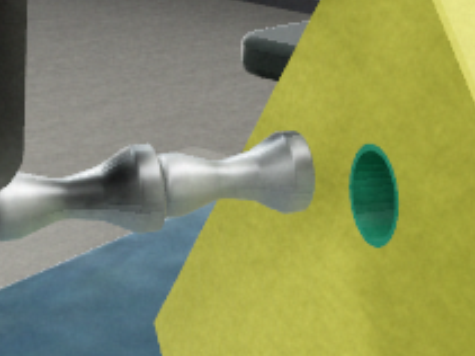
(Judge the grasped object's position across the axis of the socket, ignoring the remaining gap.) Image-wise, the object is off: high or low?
High

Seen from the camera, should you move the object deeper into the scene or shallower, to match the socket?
Shallower

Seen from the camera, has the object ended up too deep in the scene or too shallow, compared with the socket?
Too deep
